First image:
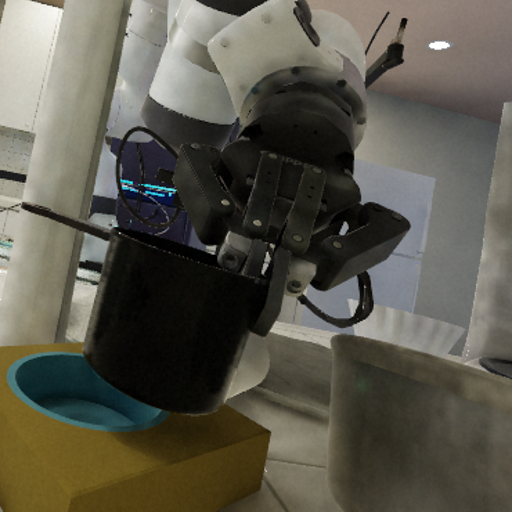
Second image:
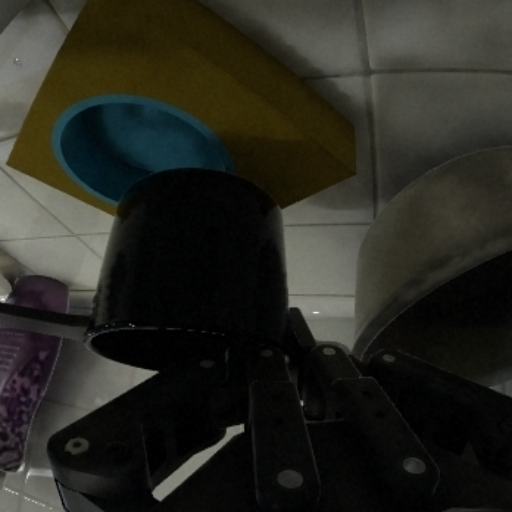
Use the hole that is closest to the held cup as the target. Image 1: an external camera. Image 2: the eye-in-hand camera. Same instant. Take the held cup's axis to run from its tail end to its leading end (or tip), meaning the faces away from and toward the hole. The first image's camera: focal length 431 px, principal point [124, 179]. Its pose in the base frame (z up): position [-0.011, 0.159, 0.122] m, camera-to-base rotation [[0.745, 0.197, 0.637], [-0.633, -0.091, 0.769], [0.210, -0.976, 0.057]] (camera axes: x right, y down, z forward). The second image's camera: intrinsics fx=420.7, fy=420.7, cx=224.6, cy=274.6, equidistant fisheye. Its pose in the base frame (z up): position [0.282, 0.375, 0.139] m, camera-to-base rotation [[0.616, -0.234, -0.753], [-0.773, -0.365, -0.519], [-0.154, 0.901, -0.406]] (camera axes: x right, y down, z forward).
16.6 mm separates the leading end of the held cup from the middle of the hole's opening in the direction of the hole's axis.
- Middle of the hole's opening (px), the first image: [89, 385]
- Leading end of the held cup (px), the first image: [150, 375]
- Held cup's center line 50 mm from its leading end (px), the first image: [181, 274]
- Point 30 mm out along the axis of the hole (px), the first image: [102, 326]
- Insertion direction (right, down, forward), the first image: [-0.21, 0.98, -0.06]
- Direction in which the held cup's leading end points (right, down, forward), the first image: [-0.30, 0.95, -0.04]
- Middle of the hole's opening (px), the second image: [140, 165]
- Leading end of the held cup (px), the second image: [200, 215]
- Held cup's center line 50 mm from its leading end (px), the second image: [189, 328]
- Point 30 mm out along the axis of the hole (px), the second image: [121, 222]
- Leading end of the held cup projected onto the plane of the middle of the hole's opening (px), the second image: [207, 184]
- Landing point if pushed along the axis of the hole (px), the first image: [143, 410]
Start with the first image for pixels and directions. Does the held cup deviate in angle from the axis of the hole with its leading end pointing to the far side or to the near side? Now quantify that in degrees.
Far side, 1°
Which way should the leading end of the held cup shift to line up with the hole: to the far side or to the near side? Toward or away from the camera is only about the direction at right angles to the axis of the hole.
Far side
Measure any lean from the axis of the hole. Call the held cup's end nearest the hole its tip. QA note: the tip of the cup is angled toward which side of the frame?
Left
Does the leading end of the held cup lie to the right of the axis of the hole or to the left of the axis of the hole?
Right
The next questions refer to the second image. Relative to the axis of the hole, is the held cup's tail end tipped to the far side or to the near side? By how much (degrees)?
Near side, 2°
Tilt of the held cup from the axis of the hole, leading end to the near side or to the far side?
Far side
